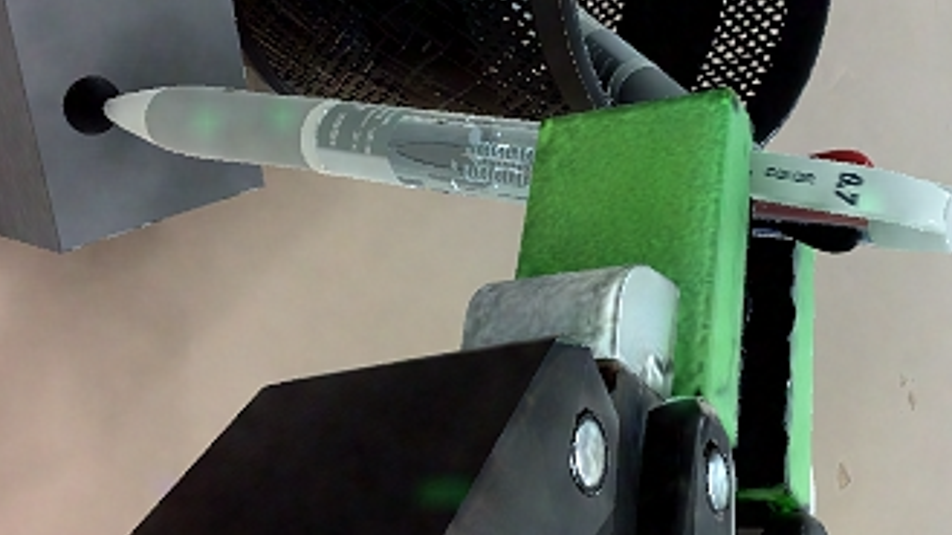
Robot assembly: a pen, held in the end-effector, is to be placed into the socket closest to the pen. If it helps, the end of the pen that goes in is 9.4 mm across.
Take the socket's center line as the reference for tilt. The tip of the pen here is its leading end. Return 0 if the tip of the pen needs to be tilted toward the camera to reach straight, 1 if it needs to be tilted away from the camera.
1
